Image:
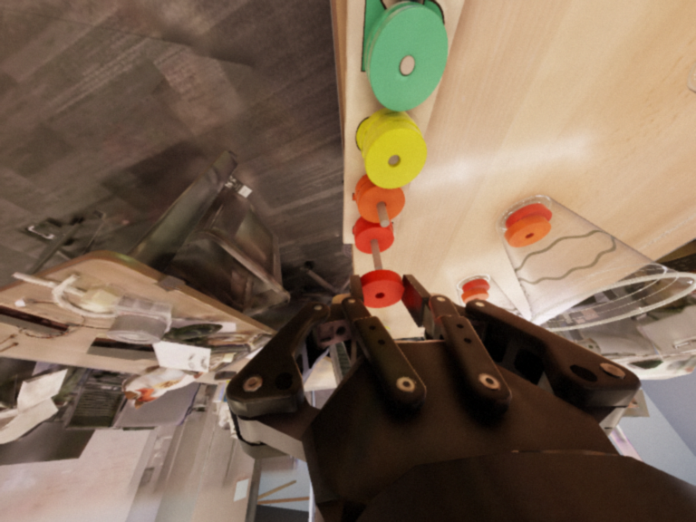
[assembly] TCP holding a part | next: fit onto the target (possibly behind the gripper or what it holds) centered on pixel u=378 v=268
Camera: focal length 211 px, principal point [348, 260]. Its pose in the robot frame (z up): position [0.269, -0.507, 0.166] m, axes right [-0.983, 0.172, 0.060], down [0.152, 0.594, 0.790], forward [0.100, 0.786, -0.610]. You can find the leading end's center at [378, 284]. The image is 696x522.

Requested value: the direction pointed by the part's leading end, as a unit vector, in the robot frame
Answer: [0.01, 0.11, -0.99]
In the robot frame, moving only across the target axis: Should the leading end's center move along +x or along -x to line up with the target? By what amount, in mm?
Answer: 2 mm -x
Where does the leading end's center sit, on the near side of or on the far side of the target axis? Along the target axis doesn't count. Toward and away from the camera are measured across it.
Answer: near side
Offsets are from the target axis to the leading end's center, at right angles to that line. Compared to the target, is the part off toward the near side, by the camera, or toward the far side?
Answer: Toward the near side, 2 mm.
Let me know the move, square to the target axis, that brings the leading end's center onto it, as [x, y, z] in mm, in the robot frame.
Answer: [-2.4, 2.2, 0.0]
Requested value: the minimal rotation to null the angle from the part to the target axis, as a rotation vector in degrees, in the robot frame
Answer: [-7, 1, 0]
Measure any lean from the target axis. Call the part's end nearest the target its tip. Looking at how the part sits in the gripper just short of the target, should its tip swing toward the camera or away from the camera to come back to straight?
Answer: Its tip should swing 7° toward the camera.
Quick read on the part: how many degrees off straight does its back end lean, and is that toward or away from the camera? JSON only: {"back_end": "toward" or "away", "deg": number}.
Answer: {"back_end": "toward", "deg": 7}
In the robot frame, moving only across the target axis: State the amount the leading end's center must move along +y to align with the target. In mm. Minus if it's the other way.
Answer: 2
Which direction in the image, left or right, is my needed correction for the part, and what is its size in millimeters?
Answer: Right, 2 mm
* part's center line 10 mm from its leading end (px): [380, 295]
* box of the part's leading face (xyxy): [355, 269, 402, 298]
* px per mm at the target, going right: 1.2
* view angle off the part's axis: 53°
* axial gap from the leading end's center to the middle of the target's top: 16 mm
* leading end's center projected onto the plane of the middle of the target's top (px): [375, 267]
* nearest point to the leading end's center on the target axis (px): [381, 285]
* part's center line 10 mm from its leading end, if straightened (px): [380, 295]
